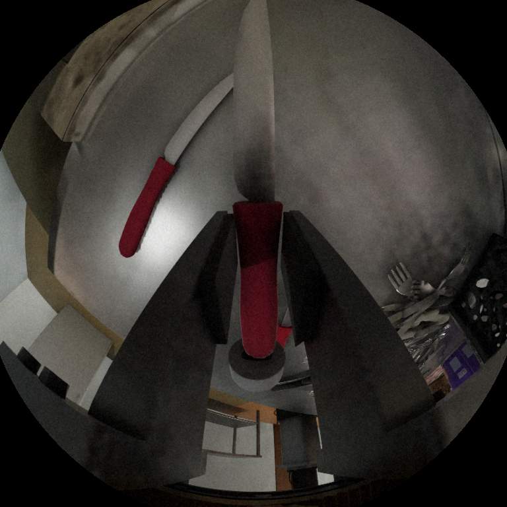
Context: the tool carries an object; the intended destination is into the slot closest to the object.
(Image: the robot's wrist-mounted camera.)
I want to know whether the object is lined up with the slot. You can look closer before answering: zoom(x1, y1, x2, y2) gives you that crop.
zoom(190, 260, 310, 380)
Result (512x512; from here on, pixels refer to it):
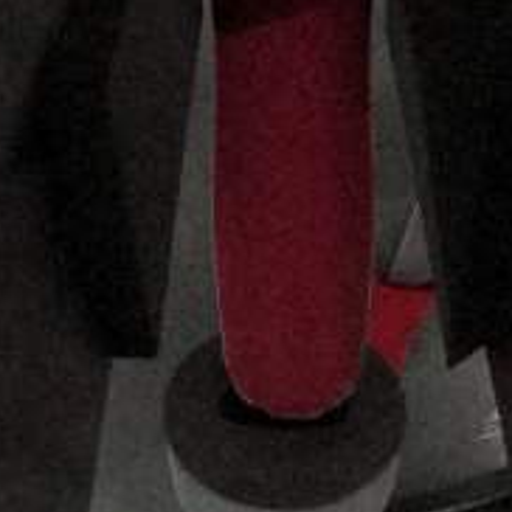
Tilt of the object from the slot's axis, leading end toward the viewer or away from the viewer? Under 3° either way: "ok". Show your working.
Leading end at (294, 405)
50 mm back along its center line: (294, 192)
If it were straight, that would be at (298, 171)
The difference has a component of 20.8 px toward the viewer
At about 5.51 px/mm, that's 20.8 / 5.51 = 3.8 mm
Its rear end leans asin(3.8 / 50) = 4° that way, so its leading end points away from the viewer
Answer: away
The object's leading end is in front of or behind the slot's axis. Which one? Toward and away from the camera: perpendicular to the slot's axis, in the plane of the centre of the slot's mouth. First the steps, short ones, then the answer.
Leading end at (294, 405), slot at (284, 406)
Gap along the axis ≈ 4.3 mm
Pushed straight in, it lands at (293, 419)
Its miss has a component of 13.0 px toward the viewer
Scale that way ≈ 4.88 px/mm
Offset = 13.0 / 4.88 = 2.7 mm
Answer: in front
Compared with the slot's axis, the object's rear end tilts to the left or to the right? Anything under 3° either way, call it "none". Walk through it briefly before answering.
Leading end at (294, 405)
50 mm back along its center line: (294, 192)
If it were straight, that would be at (298, 171)
The difference has a component of 3.2 px to the left
At about 8.58 px/mm, that's 3.2 / 8.58 = 0.4 mm
Its rear end leans asin(0.4 / 50) = 0° that way
Answer: none
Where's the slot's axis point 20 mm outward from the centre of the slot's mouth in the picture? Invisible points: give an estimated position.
(284, 333)
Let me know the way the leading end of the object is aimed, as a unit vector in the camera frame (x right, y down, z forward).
[0.02, 0.87, 0.50]
